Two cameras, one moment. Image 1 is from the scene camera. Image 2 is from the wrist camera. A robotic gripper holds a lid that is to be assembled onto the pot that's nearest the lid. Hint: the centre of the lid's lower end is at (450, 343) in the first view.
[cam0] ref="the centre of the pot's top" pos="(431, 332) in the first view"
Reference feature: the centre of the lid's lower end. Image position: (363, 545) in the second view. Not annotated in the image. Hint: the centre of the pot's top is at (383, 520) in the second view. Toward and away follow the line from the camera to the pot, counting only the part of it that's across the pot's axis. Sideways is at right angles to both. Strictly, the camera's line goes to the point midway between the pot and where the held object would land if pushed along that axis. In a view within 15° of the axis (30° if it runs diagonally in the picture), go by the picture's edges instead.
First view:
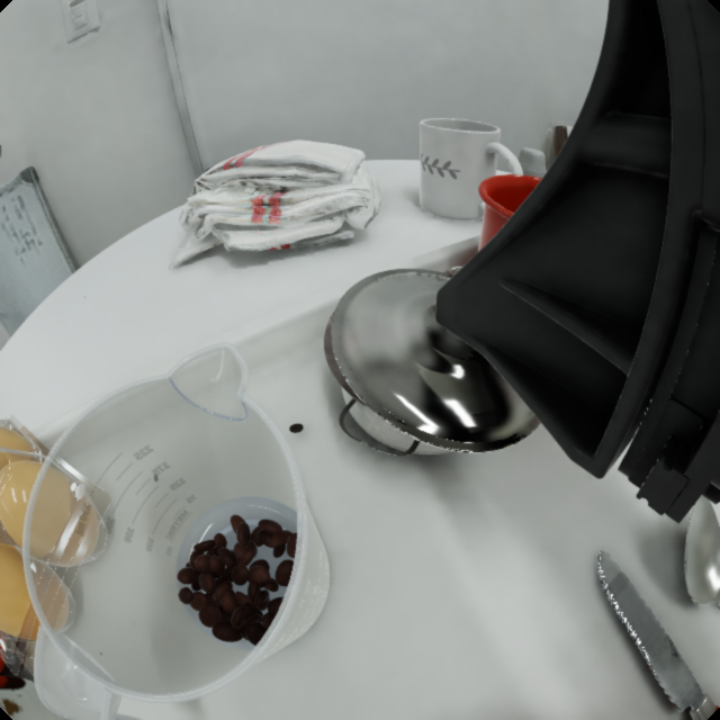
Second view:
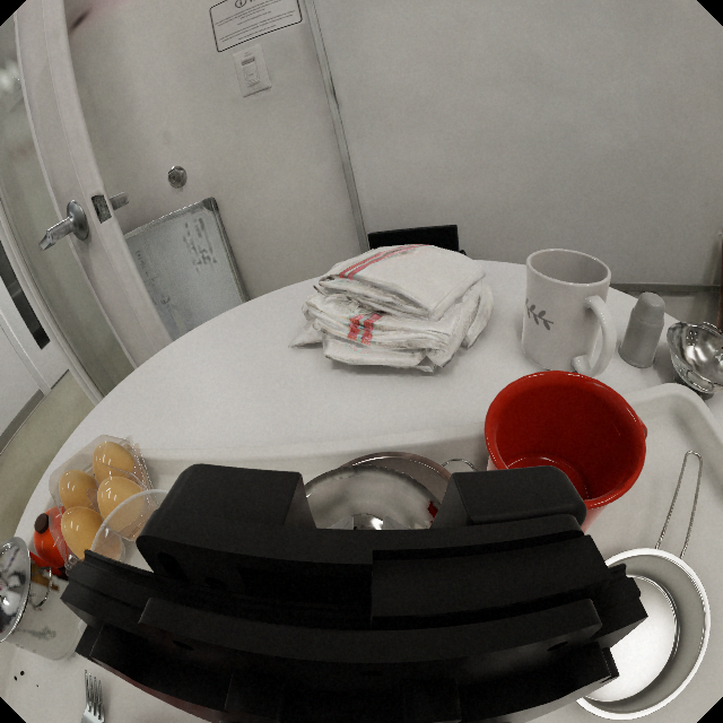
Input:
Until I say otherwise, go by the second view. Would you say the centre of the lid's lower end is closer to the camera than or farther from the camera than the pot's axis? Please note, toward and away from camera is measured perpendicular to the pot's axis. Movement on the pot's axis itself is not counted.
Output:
closer
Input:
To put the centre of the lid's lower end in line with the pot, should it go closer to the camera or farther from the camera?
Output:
farther
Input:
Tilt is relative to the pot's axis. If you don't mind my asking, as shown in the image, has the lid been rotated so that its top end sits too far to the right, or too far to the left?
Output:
Its top end sits 7° too far to the right.
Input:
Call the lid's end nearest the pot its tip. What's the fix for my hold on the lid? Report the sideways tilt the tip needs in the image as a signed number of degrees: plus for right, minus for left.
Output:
7°
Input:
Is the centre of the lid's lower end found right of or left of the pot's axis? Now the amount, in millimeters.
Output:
15.0 mm left
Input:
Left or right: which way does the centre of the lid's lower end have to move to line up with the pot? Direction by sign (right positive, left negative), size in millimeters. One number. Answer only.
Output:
15.0
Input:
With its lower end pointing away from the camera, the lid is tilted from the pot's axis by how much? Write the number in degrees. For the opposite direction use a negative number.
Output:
12
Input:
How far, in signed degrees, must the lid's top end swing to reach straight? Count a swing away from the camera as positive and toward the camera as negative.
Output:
+12°
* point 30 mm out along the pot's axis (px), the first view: (436, 279)
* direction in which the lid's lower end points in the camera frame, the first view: [-0.17, 0.63, 0.76]
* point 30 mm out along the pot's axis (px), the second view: (374, 496)
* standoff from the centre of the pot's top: 15.2 mm
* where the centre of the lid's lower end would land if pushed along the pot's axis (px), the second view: (368, 555)
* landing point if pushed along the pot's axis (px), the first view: (446, 368)
